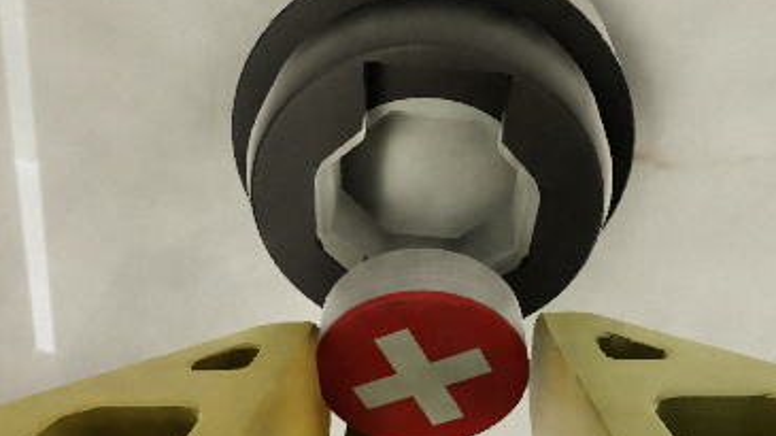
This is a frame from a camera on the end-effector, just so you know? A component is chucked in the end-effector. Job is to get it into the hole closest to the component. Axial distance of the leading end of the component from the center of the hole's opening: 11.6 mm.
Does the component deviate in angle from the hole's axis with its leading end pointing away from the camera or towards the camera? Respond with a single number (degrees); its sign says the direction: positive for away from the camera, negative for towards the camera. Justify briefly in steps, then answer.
Leading end at [421, 326]
10 mm back along its center line: [421, 394]
If it were straight, that would be at [415, 396]
The difference has a component of 2.0 px towards the camera
At about 6.56 px/mm, that's 2.0 / 6.56 = 0.3 mm
Its rear end leans asin(0.3 / 10) = 2° that way, so its leading end points away from the camera
Final answer: 2
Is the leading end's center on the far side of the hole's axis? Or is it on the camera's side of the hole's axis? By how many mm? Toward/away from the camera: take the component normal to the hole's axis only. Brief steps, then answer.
Leading end at [421, 326], hole at [424, 204]
Gap along the axis ≈ 11.6 mm
Pushed straight in, it lands at [426, 260]
Its miss has a component of 55.0 px away from the camera
Scale that way ≈ 6.73 px/mm
Offset = 55.0 / 6.73 = 8.2 mm
Final answer: 8.2 mm to the far side
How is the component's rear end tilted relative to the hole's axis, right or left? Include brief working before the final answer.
Leading end at [421, 326]
10 mm back along its center line: [421, 394]
If it were straight, that would be at [415, 396]
The difference has a component of 5.3 px right
At about 10.07 px/mm, that's 5.3 / 10.07 = 0.5 mm
Its rear end leans asin(0.5 / 10) = 3° that way, so its leading end points left
Final answer: right
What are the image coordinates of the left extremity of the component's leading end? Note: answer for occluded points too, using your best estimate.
[321, 321]
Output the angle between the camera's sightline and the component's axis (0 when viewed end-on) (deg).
43
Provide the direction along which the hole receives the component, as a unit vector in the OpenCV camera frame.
[0.07, -0.64, 0.76]
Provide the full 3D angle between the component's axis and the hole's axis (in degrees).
4
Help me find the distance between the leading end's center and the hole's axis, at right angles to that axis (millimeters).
8.2
